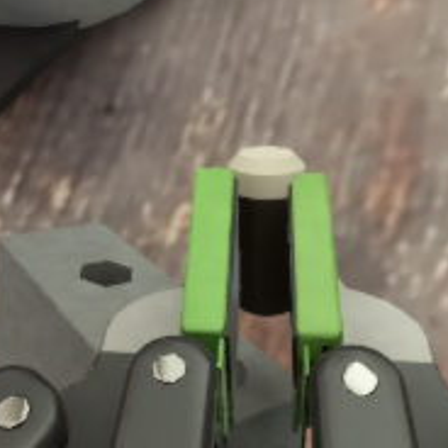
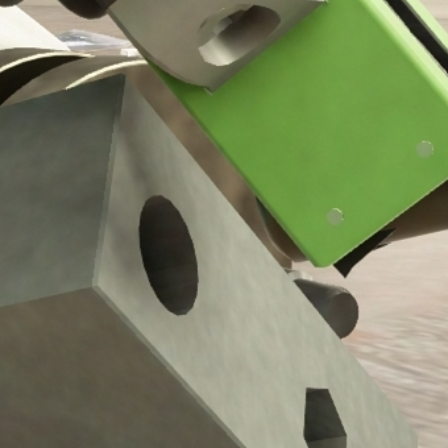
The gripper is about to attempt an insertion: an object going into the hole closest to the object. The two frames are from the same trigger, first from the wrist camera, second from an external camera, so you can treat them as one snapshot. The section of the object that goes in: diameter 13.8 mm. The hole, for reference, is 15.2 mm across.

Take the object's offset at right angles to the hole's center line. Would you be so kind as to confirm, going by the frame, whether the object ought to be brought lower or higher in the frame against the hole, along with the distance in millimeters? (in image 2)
Lower, 2.9 mm

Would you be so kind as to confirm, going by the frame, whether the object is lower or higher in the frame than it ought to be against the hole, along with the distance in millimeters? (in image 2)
Higher, 2.9 mm

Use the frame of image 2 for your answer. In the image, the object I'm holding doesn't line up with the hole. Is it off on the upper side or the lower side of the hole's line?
upper

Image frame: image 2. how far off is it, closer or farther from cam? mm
closer, 9.4 mm

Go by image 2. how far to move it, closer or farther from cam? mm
farther, 9.4 mm

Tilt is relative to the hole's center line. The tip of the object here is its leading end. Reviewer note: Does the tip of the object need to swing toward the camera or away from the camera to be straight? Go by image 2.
The tip needs to swing 8° away from the camera.

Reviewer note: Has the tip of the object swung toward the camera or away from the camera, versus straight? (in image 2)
The tip has swung 8° toward the camera.
